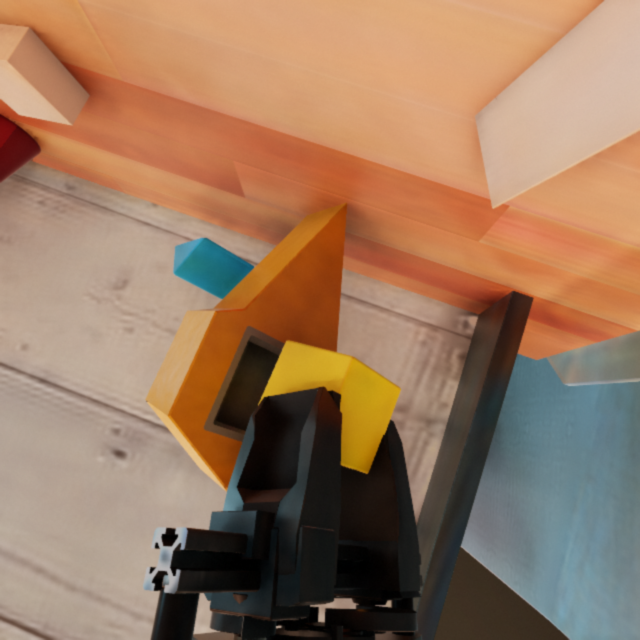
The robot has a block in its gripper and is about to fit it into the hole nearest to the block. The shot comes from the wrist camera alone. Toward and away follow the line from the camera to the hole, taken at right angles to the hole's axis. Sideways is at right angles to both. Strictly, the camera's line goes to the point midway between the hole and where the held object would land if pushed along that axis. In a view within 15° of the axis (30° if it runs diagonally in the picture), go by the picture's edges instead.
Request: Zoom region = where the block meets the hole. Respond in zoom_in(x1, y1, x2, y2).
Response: zoom_in(120, 270, 390, 540)
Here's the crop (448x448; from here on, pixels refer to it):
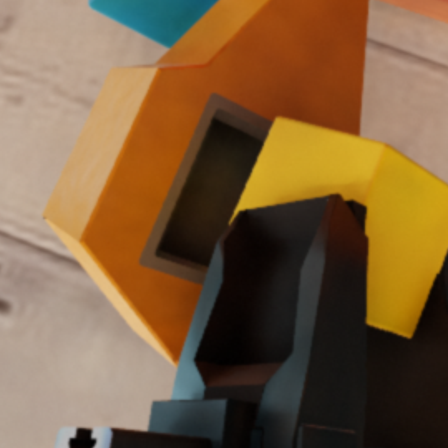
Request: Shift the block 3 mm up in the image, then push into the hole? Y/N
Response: No. That move goes the wrong way. Tilt the block's back end 2 deg up in the image and 12 deg closer to the camera, pivoting on its leading end. Move the block 3 mm down in the image. Then push it straight in.
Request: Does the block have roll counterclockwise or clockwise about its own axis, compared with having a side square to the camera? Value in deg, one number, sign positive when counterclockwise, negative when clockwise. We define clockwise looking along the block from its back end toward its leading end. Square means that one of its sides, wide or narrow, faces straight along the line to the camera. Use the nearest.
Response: -3
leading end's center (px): (293, 205)
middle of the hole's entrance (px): (250, 205)
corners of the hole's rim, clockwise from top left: (217, 107), (332, 163), (280, 298), (153, 255)
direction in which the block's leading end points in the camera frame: [-0.71, -0.13, 0.69]
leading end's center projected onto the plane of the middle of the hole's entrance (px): (253, 193)
